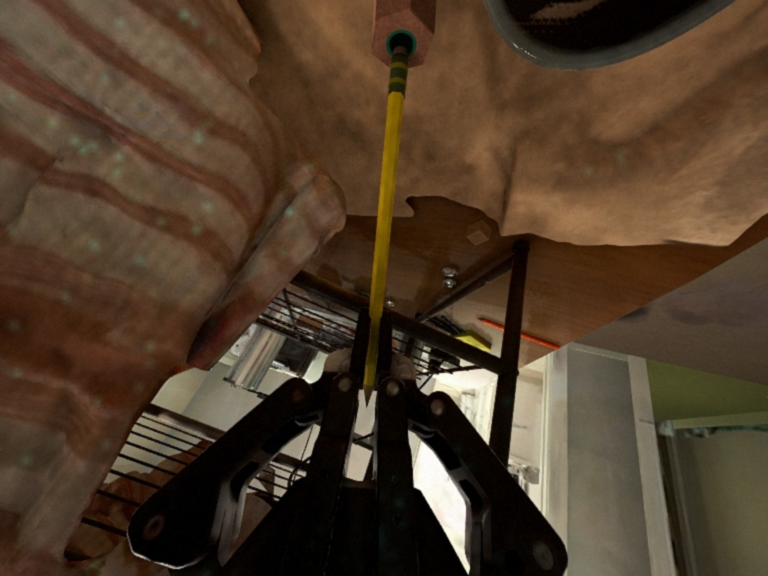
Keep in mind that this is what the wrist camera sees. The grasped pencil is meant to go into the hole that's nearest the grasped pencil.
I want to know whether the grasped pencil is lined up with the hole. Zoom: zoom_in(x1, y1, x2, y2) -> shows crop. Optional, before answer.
zoom_in(350, 30, 460, 140)
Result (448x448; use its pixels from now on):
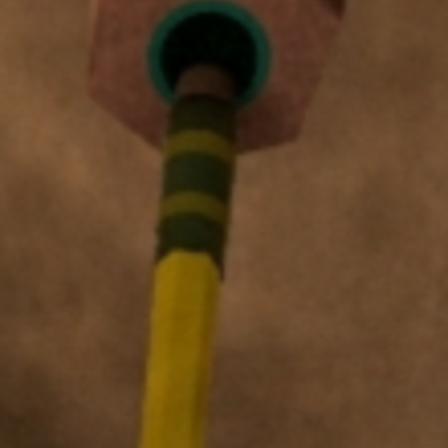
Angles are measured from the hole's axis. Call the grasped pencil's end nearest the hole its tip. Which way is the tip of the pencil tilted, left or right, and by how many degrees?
Right, 2.7 degrees
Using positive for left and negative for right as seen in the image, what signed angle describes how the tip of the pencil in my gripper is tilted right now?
-2.7°
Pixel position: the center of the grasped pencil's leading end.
x=207, y=79
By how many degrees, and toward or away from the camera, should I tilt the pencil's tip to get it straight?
9.3 degrees, away from the camera.
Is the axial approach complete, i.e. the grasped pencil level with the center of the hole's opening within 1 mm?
yes
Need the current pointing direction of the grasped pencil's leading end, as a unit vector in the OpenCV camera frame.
[0.10, -0.97, -0.21]
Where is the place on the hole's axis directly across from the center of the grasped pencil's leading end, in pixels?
x=208, y=65
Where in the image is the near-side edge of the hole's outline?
x=211, y=11
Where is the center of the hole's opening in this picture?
x=208, y=61
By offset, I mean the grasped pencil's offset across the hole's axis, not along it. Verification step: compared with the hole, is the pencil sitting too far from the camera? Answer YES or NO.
YES
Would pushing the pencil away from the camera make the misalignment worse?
Yes
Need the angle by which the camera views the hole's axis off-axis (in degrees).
47.4°
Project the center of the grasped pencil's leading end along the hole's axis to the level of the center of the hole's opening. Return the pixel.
x=207, y=76
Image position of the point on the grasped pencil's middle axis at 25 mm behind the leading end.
x=181, y=346
